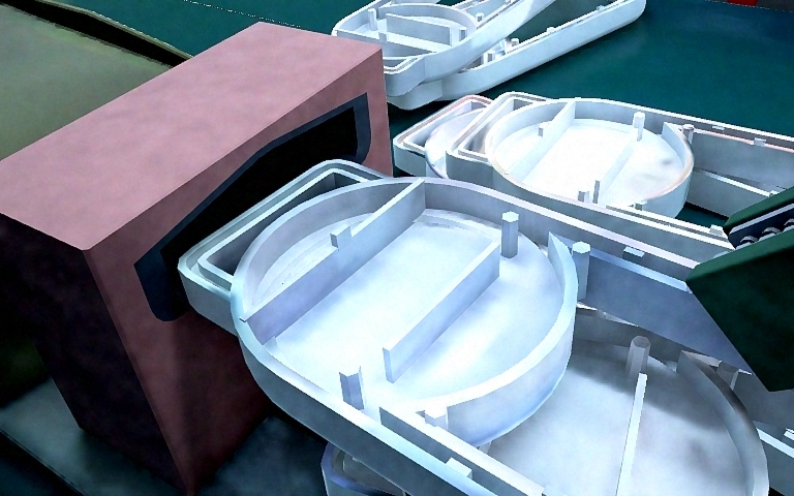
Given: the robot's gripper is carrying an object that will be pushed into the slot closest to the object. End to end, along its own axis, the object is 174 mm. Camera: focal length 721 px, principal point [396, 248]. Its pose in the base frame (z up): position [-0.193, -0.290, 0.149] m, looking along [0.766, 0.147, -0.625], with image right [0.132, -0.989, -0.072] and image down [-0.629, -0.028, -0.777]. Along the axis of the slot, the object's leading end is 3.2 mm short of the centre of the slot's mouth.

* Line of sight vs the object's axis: 48.1 deg

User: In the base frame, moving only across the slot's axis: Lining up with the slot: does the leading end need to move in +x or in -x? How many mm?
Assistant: +x, 7.9 mm

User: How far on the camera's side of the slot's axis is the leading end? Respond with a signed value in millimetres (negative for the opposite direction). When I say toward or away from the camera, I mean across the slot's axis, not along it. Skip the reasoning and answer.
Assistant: +4.4

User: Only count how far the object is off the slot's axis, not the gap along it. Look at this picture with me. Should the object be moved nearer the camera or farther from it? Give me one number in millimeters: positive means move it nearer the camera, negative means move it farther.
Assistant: -4.4 mm

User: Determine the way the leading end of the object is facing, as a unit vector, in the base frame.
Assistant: [0.51, 0.86, 0.00]
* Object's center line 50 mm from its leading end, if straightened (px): [461, 297]

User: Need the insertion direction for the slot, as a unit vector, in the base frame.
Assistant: [0.42, 0.91, 0.00]
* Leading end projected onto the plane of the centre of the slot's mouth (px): [250, 220]
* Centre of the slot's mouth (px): [273, 190]
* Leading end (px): [260, 223]

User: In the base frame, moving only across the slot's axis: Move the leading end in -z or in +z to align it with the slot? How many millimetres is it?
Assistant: +z, 2.5 mm

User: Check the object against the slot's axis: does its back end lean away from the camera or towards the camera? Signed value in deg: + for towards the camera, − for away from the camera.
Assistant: +4.3

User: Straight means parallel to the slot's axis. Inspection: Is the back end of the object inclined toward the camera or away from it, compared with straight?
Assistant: The back end is inclined 4.3° toward the camera.
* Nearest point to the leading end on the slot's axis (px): [284, 194]

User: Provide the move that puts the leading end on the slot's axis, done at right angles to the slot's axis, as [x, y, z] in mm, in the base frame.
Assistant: [7.9, -3.7, 2.5]

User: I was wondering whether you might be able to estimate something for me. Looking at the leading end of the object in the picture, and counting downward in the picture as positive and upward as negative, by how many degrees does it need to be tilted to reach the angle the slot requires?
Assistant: +4.0°
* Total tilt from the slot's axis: 5.8 deg
